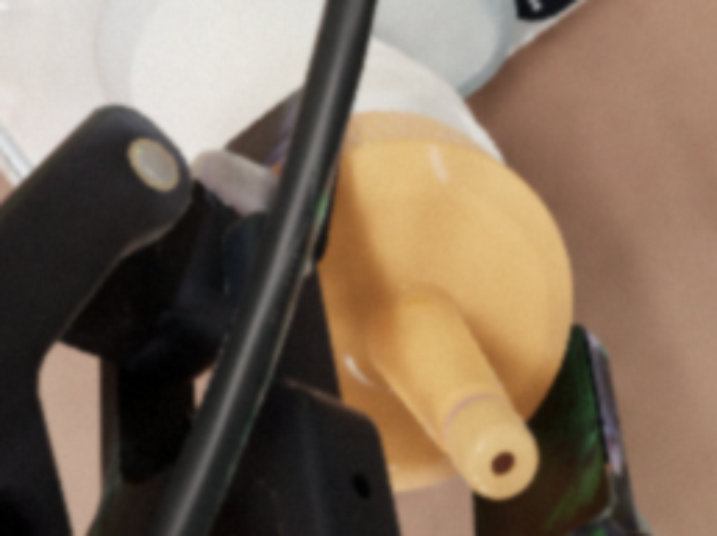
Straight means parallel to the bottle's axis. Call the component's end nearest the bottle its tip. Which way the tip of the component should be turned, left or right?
It should be turned to the left.
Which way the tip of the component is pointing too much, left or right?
It points too much to the right.
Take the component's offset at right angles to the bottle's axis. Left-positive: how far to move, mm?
-4.7 mm
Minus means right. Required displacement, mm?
-4.7 mm
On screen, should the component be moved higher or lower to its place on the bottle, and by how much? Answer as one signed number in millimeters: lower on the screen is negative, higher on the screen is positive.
+3.6 mm
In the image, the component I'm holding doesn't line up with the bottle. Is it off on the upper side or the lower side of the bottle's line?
lower
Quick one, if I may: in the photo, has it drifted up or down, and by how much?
Down, 3.6 mm
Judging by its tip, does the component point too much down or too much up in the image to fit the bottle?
down
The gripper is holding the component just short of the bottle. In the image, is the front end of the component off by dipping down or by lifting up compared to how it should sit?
down
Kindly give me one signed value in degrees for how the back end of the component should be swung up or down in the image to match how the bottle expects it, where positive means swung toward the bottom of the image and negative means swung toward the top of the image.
+3°
